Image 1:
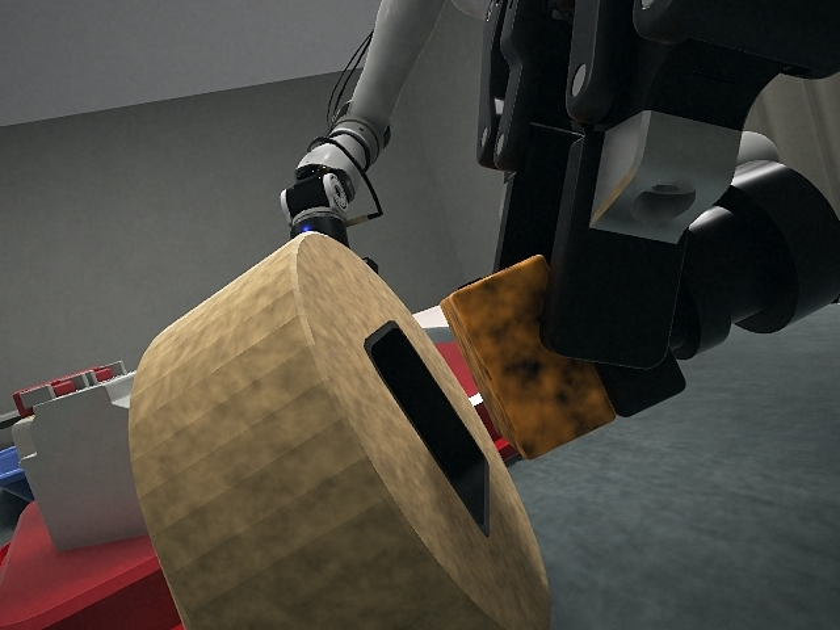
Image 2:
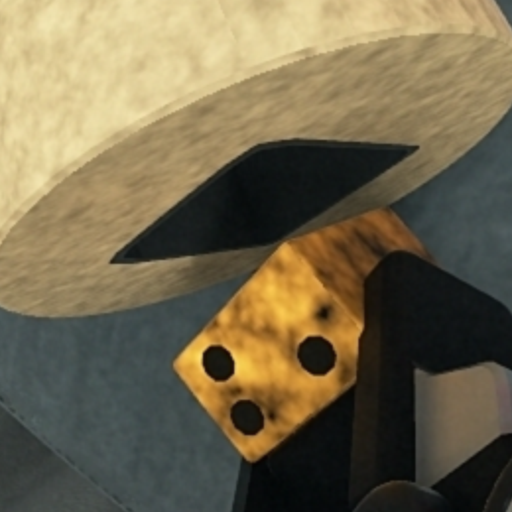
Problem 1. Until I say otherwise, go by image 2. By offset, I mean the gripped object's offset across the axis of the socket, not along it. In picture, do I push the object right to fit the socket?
Yes
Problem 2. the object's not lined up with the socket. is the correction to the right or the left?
to the right
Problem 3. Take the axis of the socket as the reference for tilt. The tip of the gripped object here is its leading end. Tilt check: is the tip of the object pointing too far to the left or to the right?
left
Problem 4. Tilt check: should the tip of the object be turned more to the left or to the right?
right
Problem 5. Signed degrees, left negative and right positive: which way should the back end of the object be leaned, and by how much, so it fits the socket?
-15.9°
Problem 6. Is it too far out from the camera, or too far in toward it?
Too far in toward the camera, 1 mm.
